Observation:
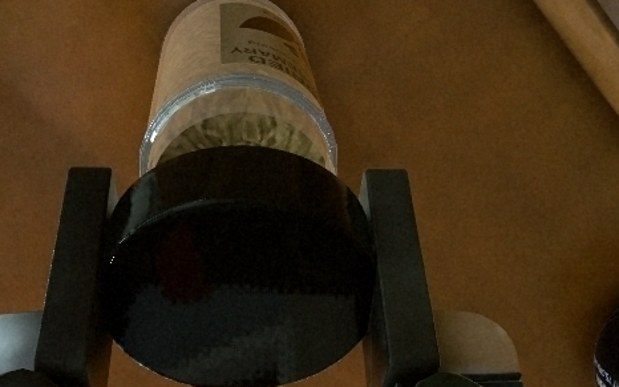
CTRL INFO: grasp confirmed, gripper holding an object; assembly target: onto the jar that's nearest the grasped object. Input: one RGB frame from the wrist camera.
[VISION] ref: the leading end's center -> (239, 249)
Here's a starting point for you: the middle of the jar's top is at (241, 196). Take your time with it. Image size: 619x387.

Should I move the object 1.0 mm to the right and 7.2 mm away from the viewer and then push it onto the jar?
No. Swing the object's tail end 13° toward the viewer, pivoting on its leading end. Then make that move, and slide it straight on.
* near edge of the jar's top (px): (236, 105)
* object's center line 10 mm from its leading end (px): (239, 293)
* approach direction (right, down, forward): [-0.06, -0.41, 0.91]
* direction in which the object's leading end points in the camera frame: [-0.03, -0.60, 0.80]
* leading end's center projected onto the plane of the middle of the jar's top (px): (234, 165)
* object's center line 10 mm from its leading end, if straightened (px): (240, 282)
